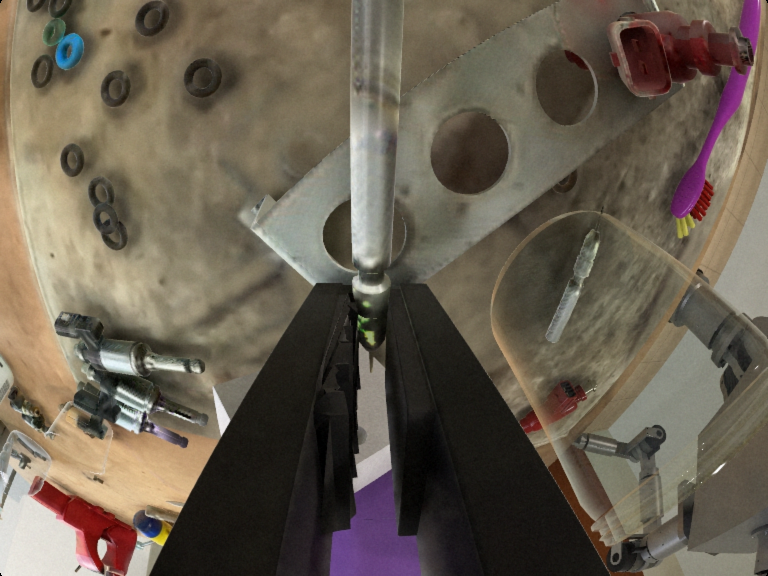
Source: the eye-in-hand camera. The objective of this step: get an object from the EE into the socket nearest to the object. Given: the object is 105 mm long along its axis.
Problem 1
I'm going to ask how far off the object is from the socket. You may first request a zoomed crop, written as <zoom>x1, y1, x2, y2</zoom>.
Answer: <zoom>210, 290, 430, 510</zoom>
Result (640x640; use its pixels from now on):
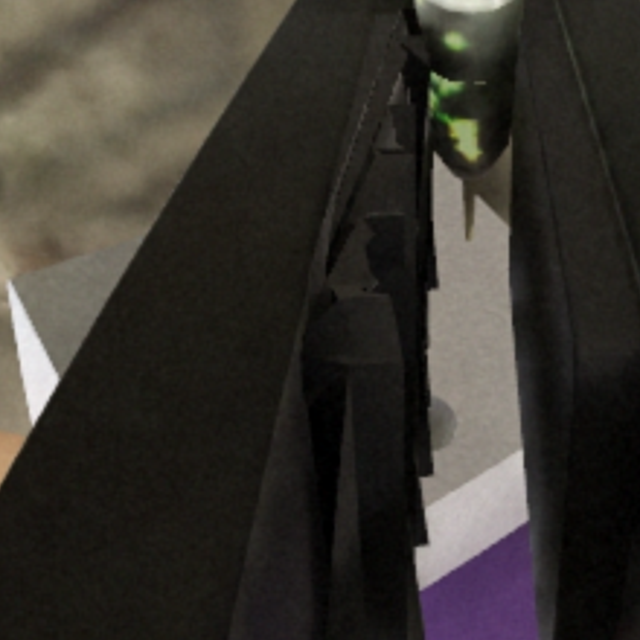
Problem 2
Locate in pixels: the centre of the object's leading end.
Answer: (468, 242)
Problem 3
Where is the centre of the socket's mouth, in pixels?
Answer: (424, 421)
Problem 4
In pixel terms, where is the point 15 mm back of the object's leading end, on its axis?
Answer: (469, 139)
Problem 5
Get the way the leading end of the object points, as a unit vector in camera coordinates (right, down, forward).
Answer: [-0.03, 0.76, 0.64]
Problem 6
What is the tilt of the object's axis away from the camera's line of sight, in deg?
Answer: 35
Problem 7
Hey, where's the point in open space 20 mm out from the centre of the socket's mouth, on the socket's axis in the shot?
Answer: (463, 320)
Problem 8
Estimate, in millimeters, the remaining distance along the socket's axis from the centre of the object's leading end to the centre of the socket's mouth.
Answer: 31.6 mm
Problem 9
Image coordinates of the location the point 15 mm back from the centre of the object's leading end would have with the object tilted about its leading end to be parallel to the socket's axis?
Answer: (510, 124)
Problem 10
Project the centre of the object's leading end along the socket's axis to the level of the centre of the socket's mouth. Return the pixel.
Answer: (406, 418)
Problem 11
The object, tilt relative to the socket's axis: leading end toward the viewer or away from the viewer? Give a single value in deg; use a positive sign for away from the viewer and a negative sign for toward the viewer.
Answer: 12
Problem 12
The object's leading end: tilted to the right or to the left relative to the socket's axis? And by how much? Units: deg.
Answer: 11 degrees right
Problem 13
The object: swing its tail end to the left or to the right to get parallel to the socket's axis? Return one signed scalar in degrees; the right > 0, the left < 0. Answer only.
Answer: 11
